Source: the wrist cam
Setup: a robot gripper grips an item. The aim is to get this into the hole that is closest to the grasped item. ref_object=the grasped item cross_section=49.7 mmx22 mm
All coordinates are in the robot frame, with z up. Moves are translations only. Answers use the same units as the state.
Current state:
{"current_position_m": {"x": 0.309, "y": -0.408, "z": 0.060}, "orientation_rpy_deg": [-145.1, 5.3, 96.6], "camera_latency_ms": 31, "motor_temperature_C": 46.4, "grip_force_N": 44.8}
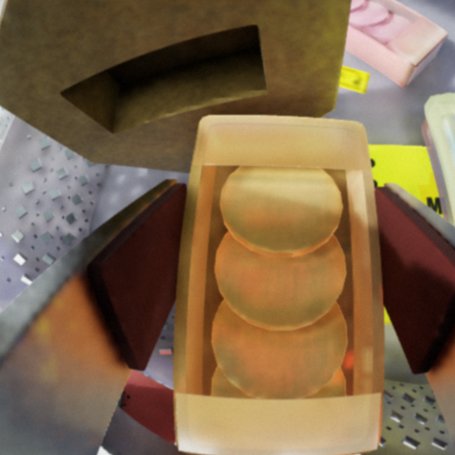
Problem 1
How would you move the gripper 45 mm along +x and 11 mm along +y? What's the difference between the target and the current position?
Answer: {"x": 0.045, "y": 0.011, "z": 0.000}

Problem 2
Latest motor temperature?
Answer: 46.4 C
